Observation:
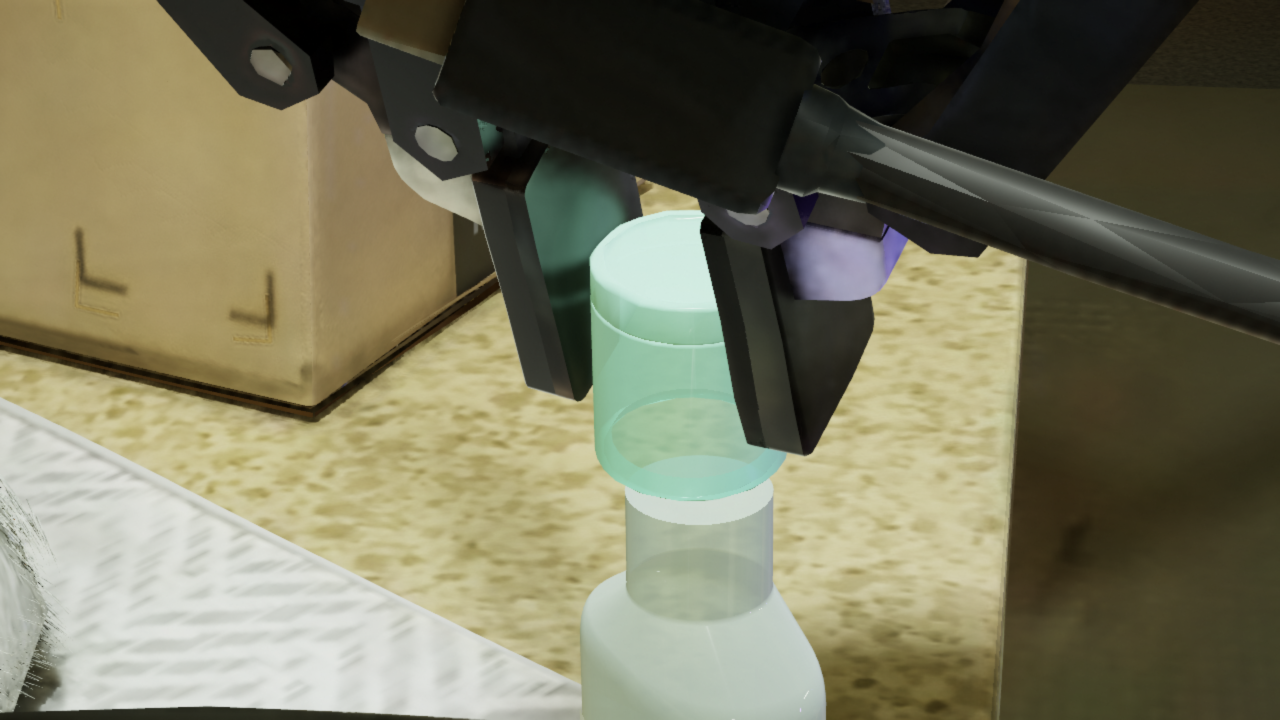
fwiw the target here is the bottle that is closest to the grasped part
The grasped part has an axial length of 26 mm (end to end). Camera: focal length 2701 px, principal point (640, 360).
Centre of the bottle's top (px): (699, 489)
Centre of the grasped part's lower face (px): (691, 447)
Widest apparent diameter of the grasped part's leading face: 193 px
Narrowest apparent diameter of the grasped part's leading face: 107 px
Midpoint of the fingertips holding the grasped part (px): (703, 359)
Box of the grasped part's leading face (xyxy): [595, 394, 788, 502]
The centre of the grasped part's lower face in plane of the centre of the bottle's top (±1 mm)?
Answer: No
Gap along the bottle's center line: 0.0064 m
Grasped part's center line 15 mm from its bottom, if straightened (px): (690, 329)
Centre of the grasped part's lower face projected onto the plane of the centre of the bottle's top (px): (691, 495)
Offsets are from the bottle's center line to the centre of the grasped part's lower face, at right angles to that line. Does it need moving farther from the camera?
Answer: Yes.
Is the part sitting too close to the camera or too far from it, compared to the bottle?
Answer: Too close
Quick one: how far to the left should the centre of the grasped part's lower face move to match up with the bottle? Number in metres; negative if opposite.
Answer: -0.0009
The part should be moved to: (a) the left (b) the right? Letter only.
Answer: b
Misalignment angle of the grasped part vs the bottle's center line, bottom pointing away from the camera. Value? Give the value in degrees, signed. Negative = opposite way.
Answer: 7
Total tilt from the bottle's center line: 7°
